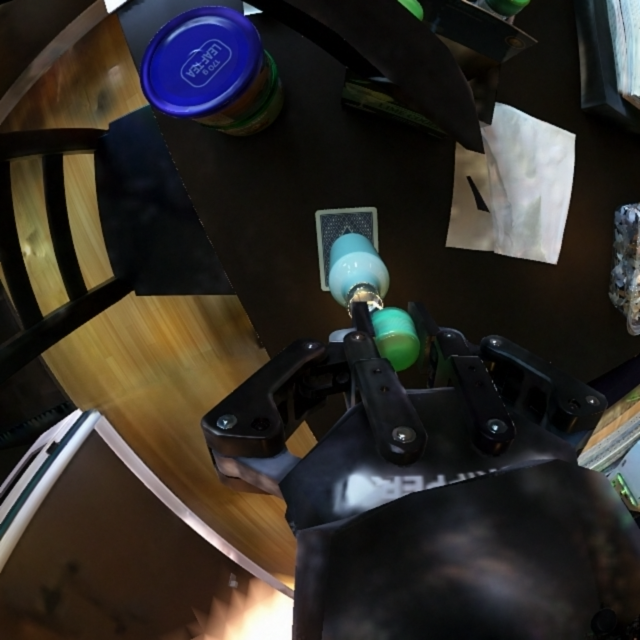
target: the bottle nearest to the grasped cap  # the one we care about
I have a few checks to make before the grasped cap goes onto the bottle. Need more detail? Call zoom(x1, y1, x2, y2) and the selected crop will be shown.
zoom(330, 280, 440, 390)
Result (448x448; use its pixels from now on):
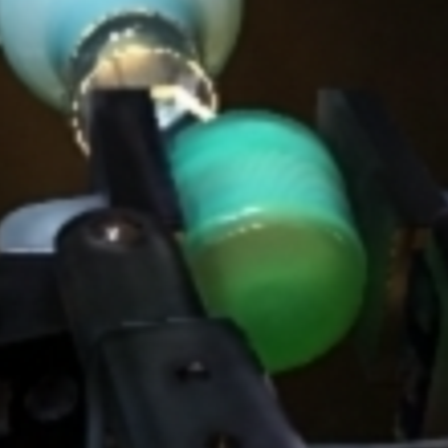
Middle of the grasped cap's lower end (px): (239, 198)
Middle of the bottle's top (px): (154, 150)
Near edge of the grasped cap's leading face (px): (215, 113)
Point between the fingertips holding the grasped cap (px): (228, 160)
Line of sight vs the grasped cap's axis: 35°
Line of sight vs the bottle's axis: 25°
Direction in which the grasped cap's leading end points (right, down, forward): [0.02, -0.53, 0.85]
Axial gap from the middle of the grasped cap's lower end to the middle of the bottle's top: 27.3 mm
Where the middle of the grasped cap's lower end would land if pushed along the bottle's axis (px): (210, 114)

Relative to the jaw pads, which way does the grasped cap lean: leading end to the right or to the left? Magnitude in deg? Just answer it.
0°

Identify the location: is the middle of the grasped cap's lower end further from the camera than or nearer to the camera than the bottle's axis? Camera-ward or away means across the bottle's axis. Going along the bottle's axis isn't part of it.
Nearer

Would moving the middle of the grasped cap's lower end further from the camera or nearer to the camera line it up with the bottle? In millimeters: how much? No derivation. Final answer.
Further, 2.9 mm

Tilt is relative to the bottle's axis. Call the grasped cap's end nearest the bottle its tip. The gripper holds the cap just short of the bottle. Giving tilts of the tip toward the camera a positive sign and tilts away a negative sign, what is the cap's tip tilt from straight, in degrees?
+8°
